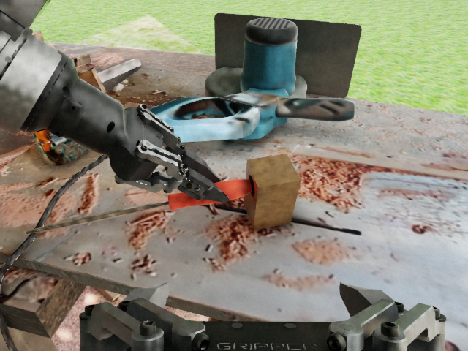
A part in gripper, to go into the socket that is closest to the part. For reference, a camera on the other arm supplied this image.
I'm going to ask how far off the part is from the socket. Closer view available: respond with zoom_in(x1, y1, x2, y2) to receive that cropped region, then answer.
zoom_in(170, 130, 270, 230)
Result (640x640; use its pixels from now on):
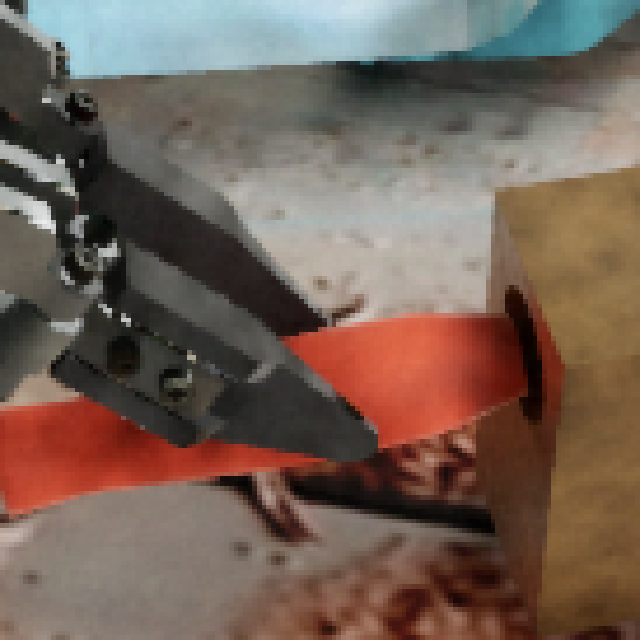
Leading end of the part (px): (516, 354)
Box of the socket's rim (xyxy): [502, 284, 544, 426]
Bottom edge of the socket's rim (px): (535, 426)
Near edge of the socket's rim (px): (540, 351)
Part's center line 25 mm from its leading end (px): (372, 385)
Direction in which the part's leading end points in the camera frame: [0.98, -0.20, 0.09]
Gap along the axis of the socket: 1.2 mm
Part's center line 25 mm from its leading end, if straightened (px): (372, 379)
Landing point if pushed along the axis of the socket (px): (523, 353)
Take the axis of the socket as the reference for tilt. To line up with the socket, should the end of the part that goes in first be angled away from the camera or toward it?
away
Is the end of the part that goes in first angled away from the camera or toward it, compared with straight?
toward
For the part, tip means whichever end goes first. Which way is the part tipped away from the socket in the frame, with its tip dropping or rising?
rising
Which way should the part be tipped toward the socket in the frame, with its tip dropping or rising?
dropping
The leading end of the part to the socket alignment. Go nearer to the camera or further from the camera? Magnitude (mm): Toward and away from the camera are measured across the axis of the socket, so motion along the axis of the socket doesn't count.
Hard to tell from this view: probably between 10.0 mm nearer and 5.0 mm further. I'd look again from closer, or from another side.
